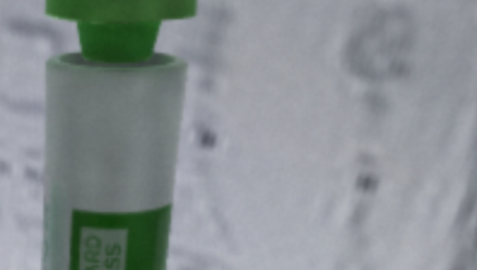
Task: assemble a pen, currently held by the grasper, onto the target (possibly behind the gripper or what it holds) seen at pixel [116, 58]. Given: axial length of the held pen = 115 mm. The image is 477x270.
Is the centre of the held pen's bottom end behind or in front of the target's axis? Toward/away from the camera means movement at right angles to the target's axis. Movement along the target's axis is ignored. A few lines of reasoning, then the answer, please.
Leading end at [116, 58], target at [116, 58]
Gap along the axis ≈ 0.4 mm
Pushed straight on, it lands at [116, 55]
Its miss has a component of 3.9 px away from the viewer
Scale that way ≈ 1.15 px/mm
Offset = 3.9 / 1.15 = 3.4 mm
Answer: Behind

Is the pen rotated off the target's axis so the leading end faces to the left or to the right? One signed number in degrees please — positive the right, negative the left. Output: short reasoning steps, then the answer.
Leading end at [116, 58]
20 mm back along its center line: [107, 207]
If it were straight, that would be at [107, 207]
The difference has a component of 0.2 px to the left
At about 7.41 px/mm, that's 0.2 / 7.41 = 0.0 mm
Its tail end leans asin(0.0 / 20) = 0° that way
Answer: 0

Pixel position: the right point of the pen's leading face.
[188, 59]

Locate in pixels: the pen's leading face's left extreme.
[45, 57]

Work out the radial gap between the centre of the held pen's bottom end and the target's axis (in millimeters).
3.4
